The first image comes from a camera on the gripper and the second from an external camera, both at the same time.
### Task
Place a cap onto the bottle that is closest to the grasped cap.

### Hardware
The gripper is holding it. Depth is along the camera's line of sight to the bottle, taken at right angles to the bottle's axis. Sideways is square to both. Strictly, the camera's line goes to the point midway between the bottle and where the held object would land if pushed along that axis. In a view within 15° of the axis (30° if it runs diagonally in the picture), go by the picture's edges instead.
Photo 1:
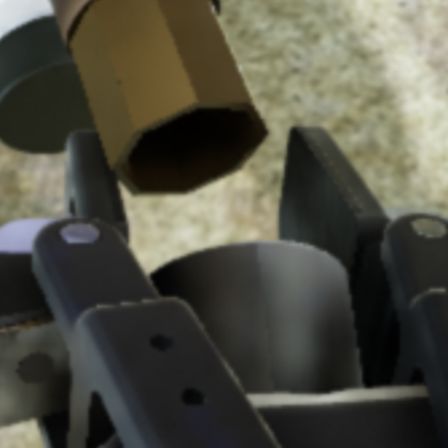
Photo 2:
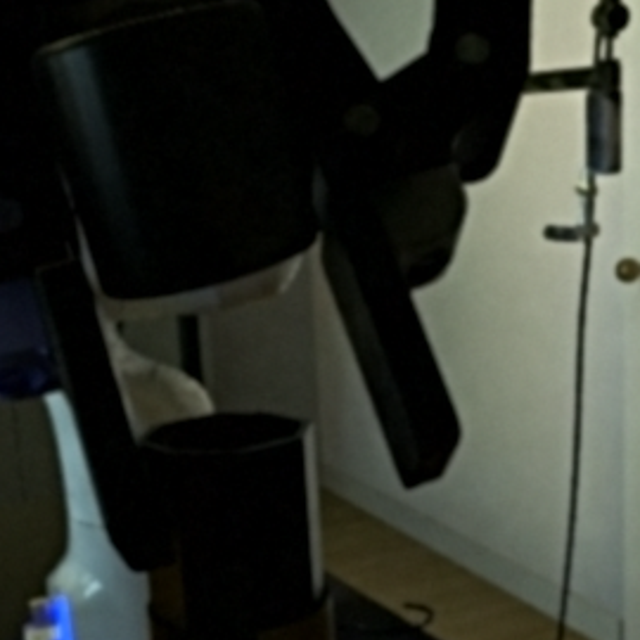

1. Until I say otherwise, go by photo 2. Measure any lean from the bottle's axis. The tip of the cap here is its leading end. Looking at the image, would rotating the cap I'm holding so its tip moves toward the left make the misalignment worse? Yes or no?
No
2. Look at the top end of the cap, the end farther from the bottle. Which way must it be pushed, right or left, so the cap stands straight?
Right
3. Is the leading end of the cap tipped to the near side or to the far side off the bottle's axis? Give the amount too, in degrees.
3.4° to the far side
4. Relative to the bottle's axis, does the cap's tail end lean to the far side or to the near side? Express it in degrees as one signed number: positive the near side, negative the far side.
3.4
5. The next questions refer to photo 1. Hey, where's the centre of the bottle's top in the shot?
(191, 152)
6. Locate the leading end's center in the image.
(238, 285)
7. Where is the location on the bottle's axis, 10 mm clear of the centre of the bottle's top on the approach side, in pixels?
(211, 207)
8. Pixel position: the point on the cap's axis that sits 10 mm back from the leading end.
(245, 352)
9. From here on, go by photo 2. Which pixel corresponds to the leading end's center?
(213, 269)
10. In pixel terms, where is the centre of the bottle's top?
(226, 430)
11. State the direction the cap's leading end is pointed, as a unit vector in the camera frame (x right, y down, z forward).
[0.23, 0.93, 0.30]
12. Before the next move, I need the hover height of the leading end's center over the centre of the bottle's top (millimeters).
23.1
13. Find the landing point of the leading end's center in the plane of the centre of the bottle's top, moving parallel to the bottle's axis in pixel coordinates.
(226, 431)
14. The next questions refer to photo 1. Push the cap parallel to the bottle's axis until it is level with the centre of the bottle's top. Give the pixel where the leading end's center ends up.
(191, 152)
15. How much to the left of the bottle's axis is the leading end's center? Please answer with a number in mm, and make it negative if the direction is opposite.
0.0
